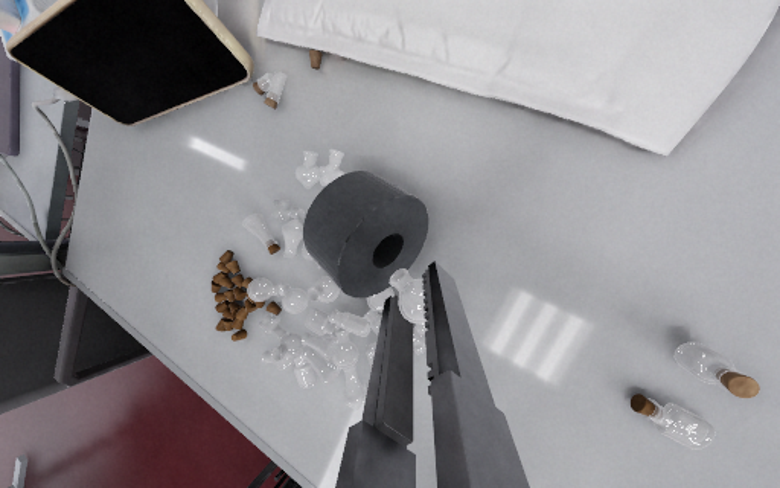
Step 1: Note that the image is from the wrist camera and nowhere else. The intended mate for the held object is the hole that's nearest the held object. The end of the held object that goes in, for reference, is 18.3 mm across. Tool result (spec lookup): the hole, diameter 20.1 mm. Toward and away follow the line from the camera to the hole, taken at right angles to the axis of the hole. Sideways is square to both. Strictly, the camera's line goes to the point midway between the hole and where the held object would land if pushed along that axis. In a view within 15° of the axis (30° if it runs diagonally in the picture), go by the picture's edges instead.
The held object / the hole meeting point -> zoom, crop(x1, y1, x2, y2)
crop(290, 190, 450, 350)
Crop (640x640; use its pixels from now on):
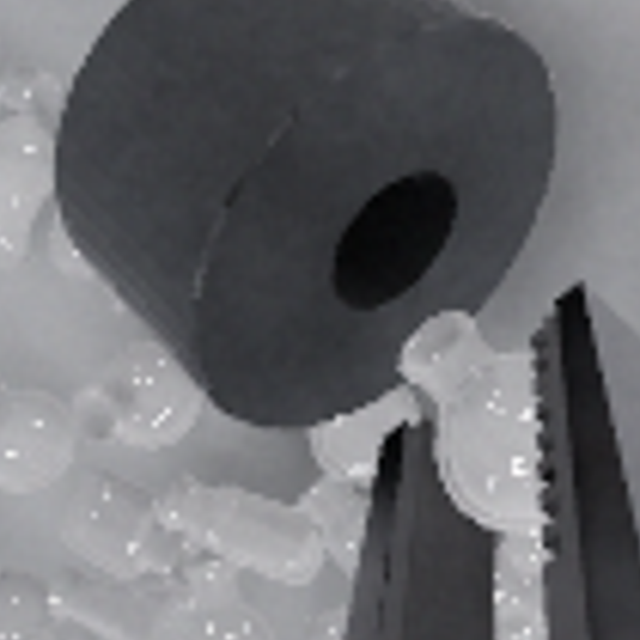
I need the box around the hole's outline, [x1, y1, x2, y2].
[332, 171, 456, 309]
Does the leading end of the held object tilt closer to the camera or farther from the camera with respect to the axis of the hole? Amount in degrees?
2° farther
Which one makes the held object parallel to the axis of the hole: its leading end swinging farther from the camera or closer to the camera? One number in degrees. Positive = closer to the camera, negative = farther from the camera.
2
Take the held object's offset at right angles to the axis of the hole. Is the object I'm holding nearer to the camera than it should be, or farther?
It's nearer than it should be.
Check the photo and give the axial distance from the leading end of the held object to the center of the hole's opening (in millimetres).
15
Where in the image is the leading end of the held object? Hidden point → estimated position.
[433, 342]
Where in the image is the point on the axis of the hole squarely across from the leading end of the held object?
[480, 309]
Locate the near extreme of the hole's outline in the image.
[360, 209]
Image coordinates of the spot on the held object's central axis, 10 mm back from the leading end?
[487, 402]
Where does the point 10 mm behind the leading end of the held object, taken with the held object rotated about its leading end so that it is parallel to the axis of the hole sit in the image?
[495, 396]
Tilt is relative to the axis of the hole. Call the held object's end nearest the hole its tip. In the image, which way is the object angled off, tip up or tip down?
Tip up
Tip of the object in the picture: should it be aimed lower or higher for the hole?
lower
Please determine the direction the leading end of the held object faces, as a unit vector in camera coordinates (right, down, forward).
[-0.57, -0.57, 0.59]
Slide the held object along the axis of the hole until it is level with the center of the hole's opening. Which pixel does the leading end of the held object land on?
[350, 270]
